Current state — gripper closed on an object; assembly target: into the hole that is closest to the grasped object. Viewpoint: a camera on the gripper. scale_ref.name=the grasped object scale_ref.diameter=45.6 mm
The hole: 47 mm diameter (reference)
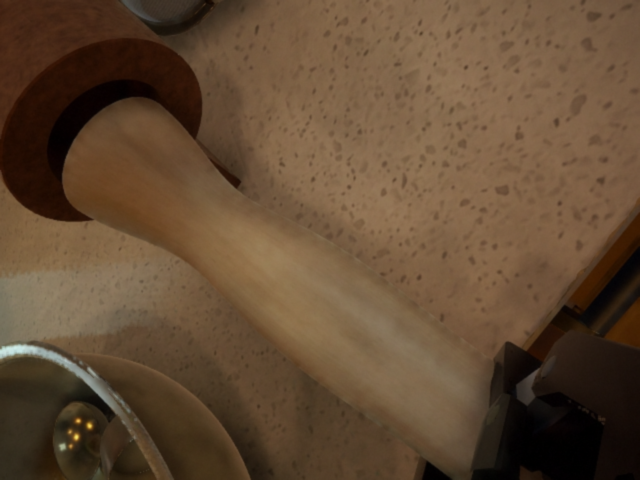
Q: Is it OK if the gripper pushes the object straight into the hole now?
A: No. Swing the object's back end 10° left and 7° toward the camera, pivoting on its leading end. Shift the object 3.1 mm right and 2.1 mm away from the camera. Then guide it straight in.
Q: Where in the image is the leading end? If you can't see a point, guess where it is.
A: [114, 153]
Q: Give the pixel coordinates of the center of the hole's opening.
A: [113, 139]
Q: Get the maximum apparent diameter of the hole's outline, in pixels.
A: 134 px
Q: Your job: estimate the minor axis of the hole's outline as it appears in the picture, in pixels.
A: 100 px
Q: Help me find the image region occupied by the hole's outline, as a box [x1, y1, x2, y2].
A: [47, 79, 170, 192]
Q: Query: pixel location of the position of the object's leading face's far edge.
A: [138, 180]
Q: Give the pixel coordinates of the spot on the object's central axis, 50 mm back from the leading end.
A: [222, 233]
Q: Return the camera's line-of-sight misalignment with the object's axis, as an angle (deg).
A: 54°
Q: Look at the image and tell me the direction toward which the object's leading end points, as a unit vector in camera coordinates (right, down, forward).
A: [-0.79, -0.56, 0.25]
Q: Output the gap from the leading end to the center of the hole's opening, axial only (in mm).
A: 7.1 mm
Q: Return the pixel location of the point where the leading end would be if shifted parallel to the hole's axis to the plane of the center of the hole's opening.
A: [103, 141]
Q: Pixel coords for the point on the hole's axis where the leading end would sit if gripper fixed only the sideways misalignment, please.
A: [124, 150]
